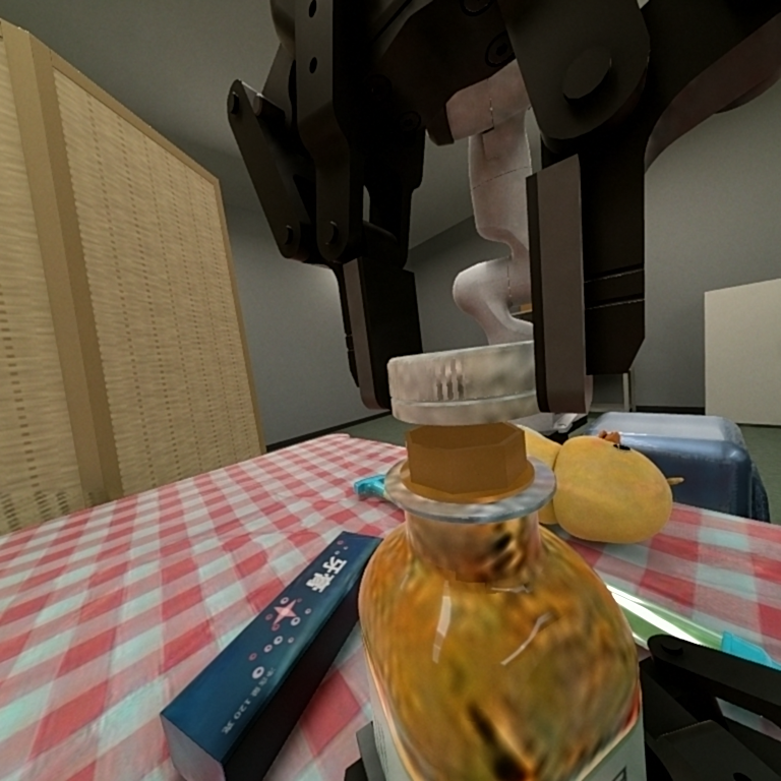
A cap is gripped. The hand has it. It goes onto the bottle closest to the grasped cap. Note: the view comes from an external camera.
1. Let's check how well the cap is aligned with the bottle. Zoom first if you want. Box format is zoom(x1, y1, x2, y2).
zoom(350, 280, 620, 550)
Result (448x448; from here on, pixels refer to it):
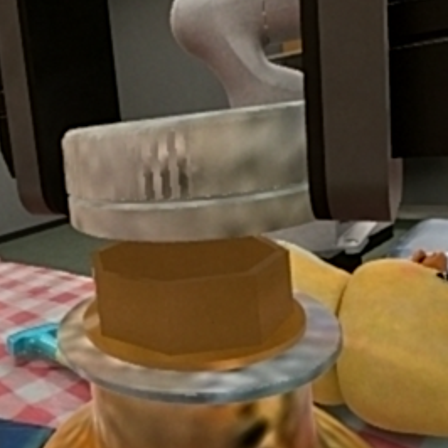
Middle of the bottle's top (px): [181, 250]
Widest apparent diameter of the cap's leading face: 267 px
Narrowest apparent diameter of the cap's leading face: 51 px
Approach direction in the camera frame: [0.13, 0.99, 0.10]
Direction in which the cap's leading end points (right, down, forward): [0.12, 0.99, 0.11]
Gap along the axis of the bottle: 7 mm
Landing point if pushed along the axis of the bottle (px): [199, 257]
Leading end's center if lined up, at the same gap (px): [176, 205]
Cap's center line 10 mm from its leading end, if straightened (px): [187, 140]
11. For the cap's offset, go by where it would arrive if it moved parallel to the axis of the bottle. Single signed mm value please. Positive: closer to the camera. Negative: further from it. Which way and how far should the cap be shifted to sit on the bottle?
-4
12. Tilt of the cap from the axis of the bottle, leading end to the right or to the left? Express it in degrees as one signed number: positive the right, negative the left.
0
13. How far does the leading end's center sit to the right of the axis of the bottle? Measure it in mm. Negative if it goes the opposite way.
3
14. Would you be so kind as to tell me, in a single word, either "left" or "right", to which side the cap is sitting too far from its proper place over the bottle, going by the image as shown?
right
